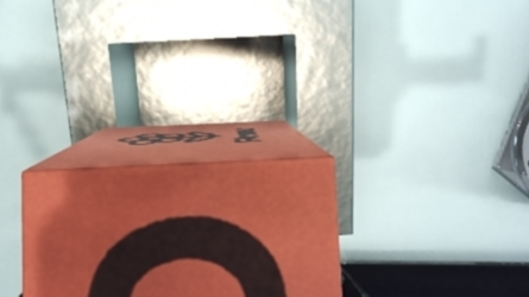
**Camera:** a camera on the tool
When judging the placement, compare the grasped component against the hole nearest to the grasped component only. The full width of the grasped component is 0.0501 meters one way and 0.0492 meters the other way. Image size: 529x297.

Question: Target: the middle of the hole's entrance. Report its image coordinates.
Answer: (207, 125)
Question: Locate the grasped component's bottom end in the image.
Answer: (198, 215)
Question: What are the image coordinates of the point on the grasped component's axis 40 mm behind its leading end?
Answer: (189, 288)
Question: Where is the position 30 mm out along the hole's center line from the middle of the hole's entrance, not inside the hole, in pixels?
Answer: (200, 178)
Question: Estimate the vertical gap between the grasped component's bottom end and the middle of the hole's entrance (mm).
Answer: 11.9 mm
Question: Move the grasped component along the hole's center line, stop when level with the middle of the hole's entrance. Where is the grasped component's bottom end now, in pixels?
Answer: (200, 191)
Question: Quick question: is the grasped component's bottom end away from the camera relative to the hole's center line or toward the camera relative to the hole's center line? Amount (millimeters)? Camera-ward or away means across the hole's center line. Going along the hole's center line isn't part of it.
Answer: away, 21.1 mm
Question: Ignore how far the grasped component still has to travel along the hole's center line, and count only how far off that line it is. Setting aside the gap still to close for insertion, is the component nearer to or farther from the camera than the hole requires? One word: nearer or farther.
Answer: farther
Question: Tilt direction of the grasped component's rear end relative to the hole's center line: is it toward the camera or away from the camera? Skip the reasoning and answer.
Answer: toward
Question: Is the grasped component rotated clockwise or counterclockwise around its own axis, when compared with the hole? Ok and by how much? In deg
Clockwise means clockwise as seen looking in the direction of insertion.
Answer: clockwise, 1°
